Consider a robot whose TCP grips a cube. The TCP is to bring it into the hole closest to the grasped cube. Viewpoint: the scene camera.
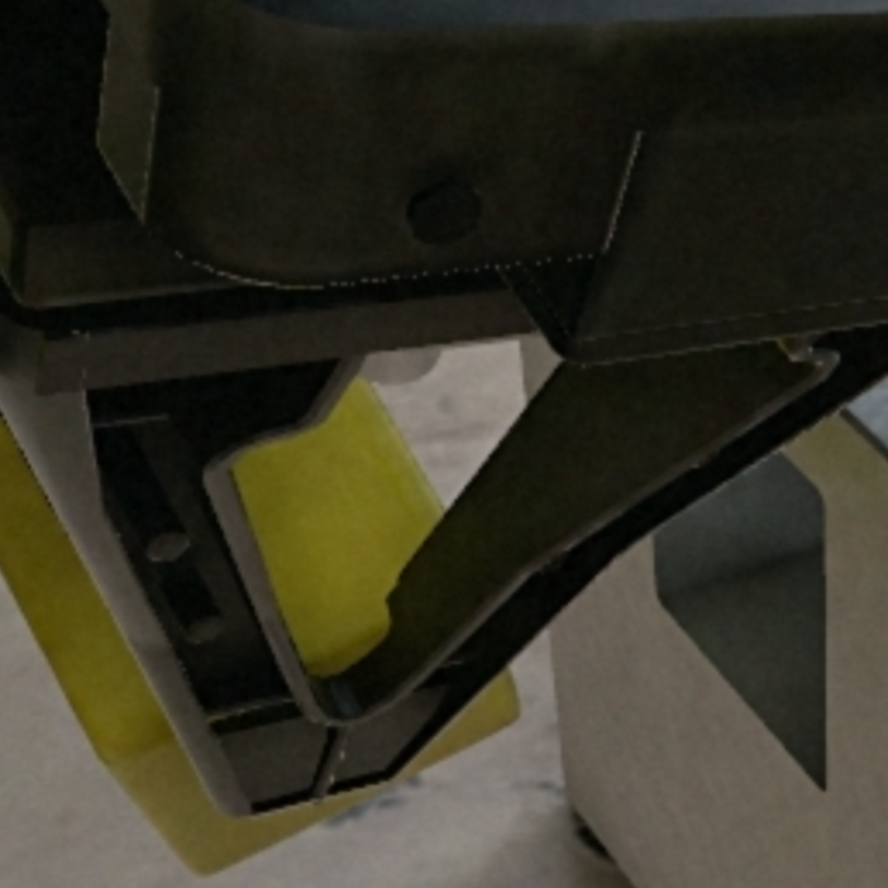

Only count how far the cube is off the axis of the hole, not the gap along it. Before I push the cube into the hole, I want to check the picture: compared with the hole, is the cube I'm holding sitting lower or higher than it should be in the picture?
higher

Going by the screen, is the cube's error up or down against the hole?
The error is up on the screen.

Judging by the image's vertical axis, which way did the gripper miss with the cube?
Up

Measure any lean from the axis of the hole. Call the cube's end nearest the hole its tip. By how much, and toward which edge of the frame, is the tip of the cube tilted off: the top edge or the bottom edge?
8° toward the top edge

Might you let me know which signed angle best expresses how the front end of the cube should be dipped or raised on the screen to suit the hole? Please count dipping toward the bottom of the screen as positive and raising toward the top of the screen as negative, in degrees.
+8°

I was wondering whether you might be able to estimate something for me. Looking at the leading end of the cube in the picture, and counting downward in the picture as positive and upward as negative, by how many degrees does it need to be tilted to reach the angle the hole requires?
+8°

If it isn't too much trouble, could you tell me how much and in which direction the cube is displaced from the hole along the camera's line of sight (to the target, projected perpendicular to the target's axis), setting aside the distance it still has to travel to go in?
10 mm away from the camera

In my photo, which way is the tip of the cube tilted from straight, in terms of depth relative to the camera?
Toward the camera

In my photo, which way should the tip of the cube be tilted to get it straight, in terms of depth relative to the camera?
Away from the camera

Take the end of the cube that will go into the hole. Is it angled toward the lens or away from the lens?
Toward the lens
